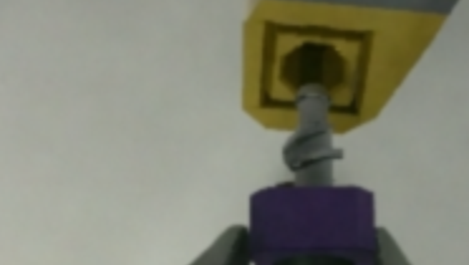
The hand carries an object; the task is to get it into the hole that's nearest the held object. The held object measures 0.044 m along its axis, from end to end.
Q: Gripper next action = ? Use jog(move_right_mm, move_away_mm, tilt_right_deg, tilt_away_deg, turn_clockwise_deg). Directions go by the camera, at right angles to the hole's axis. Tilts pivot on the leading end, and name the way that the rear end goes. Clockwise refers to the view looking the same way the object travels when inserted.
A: jog(0.3, -0.2, 0, -24, 0)
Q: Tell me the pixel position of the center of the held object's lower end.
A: (313, 89)
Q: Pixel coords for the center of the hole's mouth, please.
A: (314, 71)
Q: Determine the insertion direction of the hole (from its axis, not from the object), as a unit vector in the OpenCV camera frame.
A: [-0.04, -0.72, 0.69]
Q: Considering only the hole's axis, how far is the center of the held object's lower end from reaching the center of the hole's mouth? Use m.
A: 0.005 m
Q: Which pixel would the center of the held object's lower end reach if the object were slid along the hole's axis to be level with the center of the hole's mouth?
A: (312, 72)
